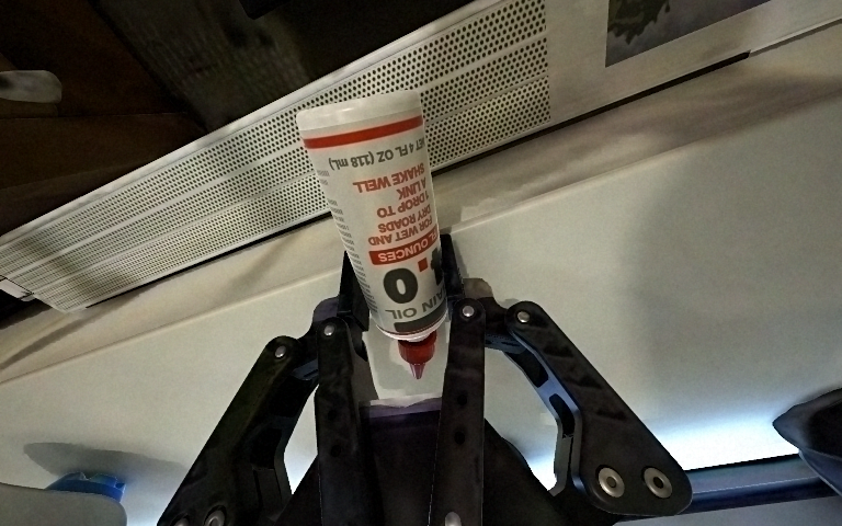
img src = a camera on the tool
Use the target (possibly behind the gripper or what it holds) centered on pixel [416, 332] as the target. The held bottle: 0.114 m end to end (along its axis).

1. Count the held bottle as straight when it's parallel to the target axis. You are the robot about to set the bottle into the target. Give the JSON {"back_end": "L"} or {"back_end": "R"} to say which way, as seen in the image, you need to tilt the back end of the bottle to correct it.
{"back_end": "R"}
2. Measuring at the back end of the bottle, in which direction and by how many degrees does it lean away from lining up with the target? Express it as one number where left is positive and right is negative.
+8.9°
